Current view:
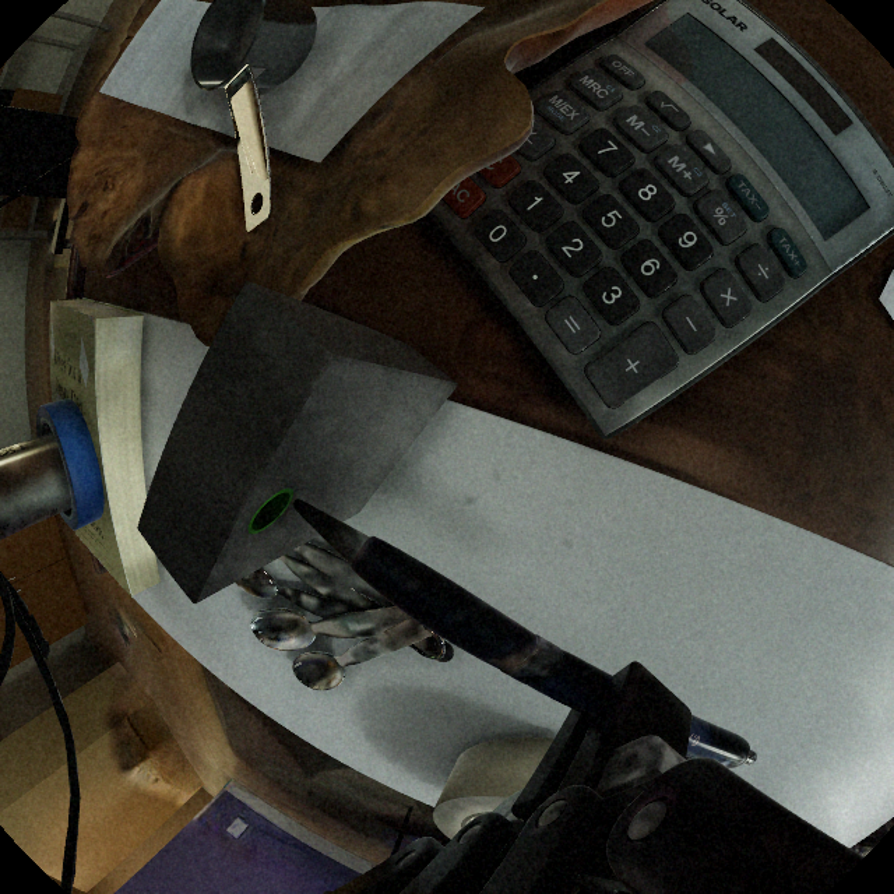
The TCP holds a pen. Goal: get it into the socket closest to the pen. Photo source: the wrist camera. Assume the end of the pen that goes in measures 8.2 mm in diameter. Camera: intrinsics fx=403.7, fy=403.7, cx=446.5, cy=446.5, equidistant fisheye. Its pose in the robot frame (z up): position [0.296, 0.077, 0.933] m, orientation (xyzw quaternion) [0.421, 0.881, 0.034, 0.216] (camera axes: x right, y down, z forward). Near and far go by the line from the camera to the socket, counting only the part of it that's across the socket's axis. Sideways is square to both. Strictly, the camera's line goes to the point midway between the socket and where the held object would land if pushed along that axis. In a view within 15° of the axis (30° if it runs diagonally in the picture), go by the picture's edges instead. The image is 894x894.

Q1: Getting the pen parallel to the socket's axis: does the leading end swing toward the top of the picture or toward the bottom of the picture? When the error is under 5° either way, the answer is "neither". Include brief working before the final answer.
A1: Leading end at [294, 501]
50 mm back along its center line: [502, 643]
If it were straight, that would be at [485, 669]
The difference has a component of 31.3 px toward the top of the picture
At about 5.0 px/mm, that's 31.3 / 5.0 = 6.3 mm
Its rear end leans asin(6.3 / 50) = 7° that way, so its leading end points toward the bottom of the picture
So: up
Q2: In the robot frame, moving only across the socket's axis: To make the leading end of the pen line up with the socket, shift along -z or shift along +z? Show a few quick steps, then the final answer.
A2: Move toward the bottom of the picture ≈ 4.8 mm, along [0.68, 0.00, 0.73]
Move to the far side ≈ 0.4 mm, along [0.73, 0.00, -0.68]
z: 4.8 × 0.73 + 0.4 × -0.68 = 3.2 mm
So: +z
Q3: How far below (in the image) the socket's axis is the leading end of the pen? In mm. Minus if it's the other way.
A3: -4.8
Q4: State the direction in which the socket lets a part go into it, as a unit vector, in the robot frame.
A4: [0.00, -1.00, 0.00]
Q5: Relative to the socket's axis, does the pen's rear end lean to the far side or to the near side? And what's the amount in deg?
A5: far side, 1°
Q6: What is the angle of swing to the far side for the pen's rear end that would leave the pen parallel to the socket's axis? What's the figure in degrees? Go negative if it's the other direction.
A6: -1
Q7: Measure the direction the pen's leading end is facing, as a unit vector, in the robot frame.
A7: [0.07, -0.99, 0.11]
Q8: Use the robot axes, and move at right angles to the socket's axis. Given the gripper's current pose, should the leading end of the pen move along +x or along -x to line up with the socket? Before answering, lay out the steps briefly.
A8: Move toward the bottom of the picture ≈ 4.8 mm, along [0.68, 0.00, 0.73]
Move to the far side ≈ 0.4 mm, along [0.73, 0.00, -0.68]
x: 4.8 × 0.68 + 0.4 × 0.73 = 3.6 mm
So: +x
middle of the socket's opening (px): [271, 511]
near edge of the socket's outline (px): [264, 505]
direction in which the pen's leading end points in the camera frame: [-0.82, -0.56, 0.05]
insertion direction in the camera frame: [-0.76, -0.64, 0.12]
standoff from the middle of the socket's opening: 2.1 mm
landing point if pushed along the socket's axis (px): [287, 494]
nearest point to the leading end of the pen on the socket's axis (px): [278, 518]
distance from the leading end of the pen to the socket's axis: 4.9 mm
